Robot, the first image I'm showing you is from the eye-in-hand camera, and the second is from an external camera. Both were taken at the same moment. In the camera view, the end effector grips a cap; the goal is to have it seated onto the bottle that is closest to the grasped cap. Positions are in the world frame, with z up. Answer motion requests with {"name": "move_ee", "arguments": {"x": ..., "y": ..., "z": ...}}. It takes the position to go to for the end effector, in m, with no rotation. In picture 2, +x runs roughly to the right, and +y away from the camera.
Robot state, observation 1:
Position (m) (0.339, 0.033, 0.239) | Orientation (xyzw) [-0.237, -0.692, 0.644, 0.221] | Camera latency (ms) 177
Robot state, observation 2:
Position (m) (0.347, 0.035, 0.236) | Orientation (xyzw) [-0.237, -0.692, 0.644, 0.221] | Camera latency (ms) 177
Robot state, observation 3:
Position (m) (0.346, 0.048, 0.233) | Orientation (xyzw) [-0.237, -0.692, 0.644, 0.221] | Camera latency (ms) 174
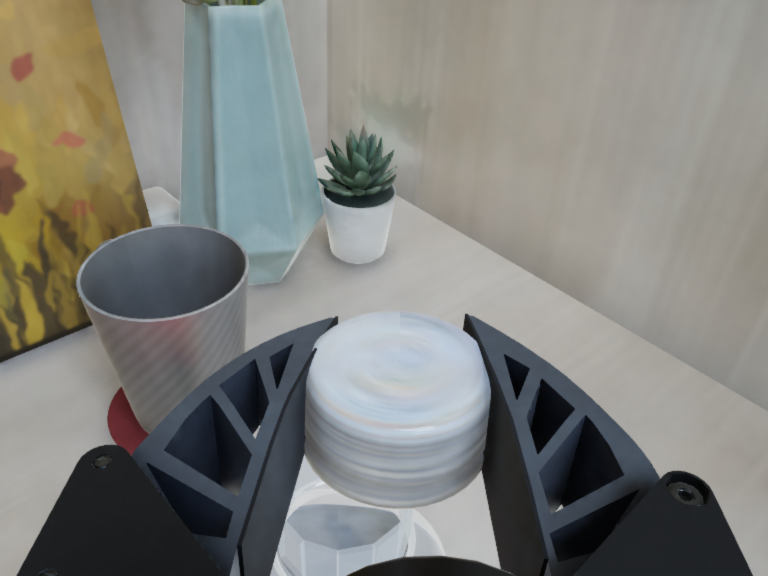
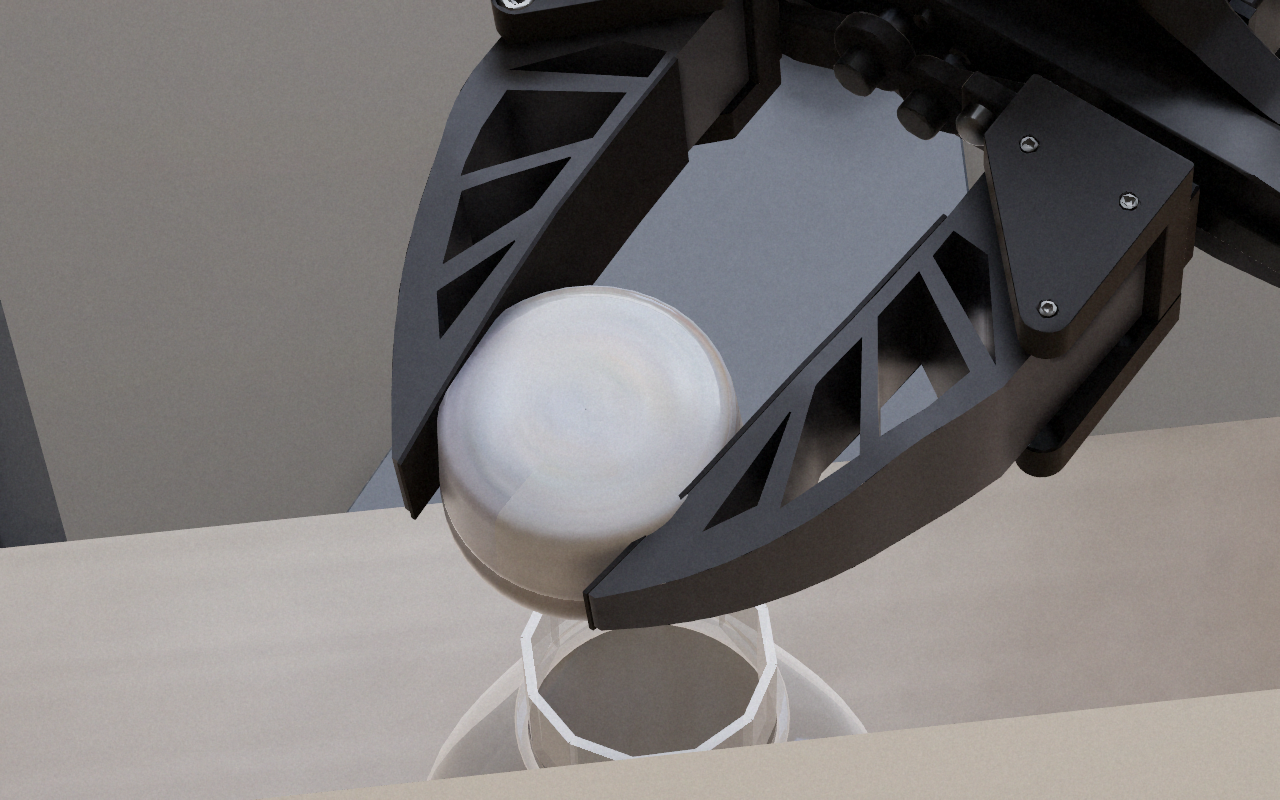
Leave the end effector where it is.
{"name": "move_ee", "arguments": {"x": 0.346, "y": 0.048, "z": 0.233}}

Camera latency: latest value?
174 ms

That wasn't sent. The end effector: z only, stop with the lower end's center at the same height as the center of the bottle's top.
{"name": "move_ee", "arguments": {"x": 0.346, "y": 0.048, "z": 0.206}}

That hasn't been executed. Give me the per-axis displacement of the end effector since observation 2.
(-0.001, 0.013, -0.003)
